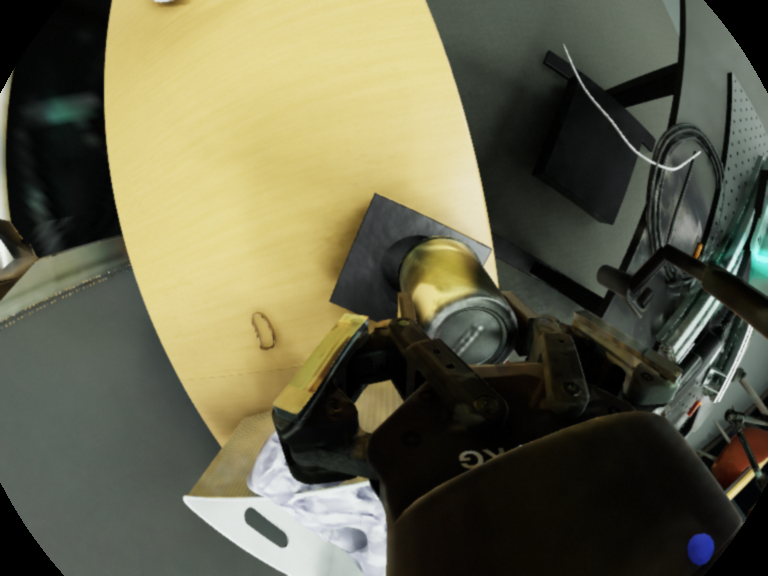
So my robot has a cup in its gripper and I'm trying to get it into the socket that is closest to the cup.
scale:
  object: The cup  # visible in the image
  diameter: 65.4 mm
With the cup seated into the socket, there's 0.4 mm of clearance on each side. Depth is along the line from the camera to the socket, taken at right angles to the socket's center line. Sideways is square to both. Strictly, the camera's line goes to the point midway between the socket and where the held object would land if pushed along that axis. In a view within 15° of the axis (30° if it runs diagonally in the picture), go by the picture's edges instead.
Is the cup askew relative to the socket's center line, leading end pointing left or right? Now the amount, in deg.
1° left

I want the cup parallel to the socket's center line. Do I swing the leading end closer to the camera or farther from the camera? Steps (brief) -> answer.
If it were straight, the cup would be seen about 18° from end-on
It's seen about 21° from end-on
Its rear end leans 21 - 18 = 3° farther from the camera, so its leading end points closer to the camera
So: Farther

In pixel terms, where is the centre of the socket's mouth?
(419, 274)

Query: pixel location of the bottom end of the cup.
(440, 278)

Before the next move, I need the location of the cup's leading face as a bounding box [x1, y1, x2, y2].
[397, 236, 482, 316]

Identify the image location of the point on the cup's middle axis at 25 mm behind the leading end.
(446, 290)

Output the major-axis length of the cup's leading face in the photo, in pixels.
86

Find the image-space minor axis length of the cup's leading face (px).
80

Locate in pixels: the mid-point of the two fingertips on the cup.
(455, 305)

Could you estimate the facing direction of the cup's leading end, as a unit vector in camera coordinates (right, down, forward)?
[0.02, -0.35, 0.94]

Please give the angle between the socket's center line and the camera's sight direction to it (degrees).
15

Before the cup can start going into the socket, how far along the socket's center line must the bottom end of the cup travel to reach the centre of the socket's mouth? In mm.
Unclear from this far: roughly 2 to 28 mm. A closer look would settle it.

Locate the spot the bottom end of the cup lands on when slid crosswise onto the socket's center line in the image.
(420, 282)

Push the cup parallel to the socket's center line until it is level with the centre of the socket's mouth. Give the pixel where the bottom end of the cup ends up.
(437, 270)
